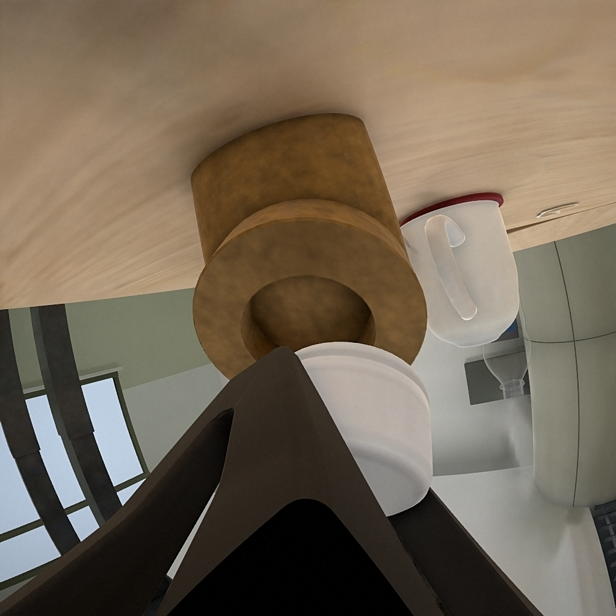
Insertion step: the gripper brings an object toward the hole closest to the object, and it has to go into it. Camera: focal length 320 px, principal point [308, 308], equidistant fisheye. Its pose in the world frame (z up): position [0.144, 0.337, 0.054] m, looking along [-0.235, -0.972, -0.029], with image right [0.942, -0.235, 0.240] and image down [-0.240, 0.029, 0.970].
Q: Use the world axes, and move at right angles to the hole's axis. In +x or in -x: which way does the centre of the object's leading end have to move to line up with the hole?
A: -x

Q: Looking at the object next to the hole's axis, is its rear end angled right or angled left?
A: Left

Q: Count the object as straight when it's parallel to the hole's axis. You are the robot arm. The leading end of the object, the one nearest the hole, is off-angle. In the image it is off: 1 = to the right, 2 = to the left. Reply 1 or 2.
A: 1

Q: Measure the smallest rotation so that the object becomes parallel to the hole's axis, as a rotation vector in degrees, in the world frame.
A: [2, 5, -7]

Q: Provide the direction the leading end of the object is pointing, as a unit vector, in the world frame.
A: [0.14, -0.85, -0.51]

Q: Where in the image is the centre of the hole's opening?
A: [307, 335]

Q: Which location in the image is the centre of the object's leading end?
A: [348, 395]

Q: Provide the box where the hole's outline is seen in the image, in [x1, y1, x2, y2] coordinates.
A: [240, 275, 375, 382]

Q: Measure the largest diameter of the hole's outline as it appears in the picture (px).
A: 136 px

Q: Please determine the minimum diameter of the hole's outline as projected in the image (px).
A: 107 px

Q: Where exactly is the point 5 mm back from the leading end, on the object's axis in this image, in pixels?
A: [345, 414]

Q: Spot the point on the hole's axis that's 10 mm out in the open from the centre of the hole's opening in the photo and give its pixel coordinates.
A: [304, 362]

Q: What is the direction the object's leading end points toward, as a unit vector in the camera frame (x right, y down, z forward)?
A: [0.21, -0.55, 0.81]

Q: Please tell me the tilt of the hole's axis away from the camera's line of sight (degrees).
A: 39 degrees

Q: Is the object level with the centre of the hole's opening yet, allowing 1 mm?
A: No

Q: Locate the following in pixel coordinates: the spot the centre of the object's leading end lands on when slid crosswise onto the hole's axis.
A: [301, 395]

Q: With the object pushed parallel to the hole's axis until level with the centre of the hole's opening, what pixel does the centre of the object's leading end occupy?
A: [346, 335]
